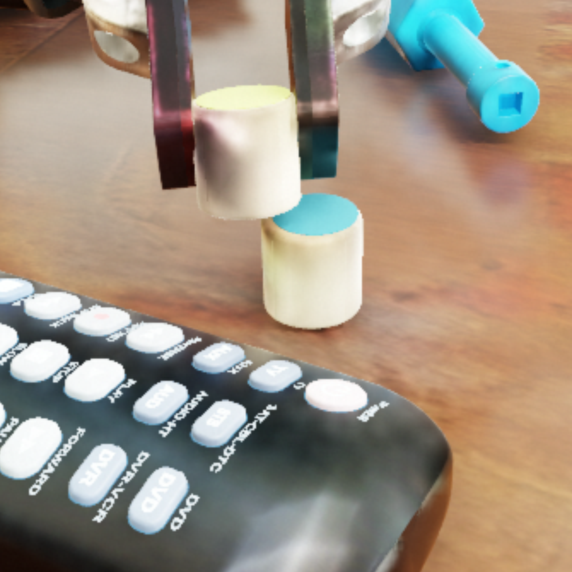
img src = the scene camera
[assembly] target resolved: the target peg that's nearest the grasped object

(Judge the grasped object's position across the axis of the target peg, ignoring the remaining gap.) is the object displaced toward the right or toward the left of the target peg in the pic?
toward the left

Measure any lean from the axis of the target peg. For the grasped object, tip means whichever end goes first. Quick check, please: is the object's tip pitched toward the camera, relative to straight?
Yes

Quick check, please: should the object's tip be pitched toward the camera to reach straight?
No
